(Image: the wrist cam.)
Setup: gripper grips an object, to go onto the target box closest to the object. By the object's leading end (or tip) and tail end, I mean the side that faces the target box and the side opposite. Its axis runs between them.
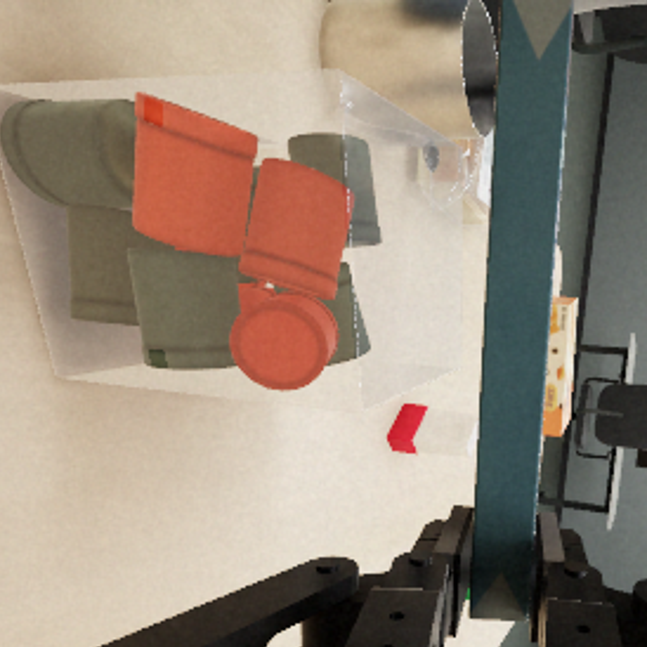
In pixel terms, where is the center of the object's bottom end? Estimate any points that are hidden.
(498, 339)

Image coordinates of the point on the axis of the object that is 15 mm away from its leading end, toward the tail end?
(543, 343)

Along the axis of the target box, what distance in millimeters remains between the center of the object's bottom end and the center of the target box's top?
28.3 mm

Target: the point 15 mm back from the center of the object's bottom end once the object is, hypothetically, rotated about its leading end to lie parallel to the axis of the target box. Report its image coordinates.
(542, 343)

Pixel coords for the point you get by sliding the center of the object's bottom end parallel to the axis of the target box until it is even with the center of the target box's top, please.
(418, 333)

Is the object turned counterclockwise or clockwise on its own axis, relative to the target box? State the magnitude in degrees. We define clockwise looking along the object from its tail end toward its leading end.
Clockwise, 7 degrees

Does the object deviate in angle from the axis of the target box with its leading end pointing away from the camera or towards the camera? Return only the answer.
Towards

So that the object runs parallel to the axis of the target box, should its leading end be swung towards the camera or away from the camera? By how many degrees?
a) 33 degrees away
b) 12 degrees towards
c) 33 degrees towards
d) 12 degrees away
d

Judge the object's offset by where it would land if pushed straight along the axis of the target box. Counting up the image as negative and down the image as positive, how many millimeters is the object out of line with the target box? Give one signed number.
+22.7 mm

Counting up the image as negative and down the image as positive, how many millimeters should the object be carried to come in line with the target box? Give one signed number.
-22.7 mm

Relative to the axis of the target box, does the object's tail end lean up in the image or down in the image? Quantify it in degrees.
Down, 1 degree
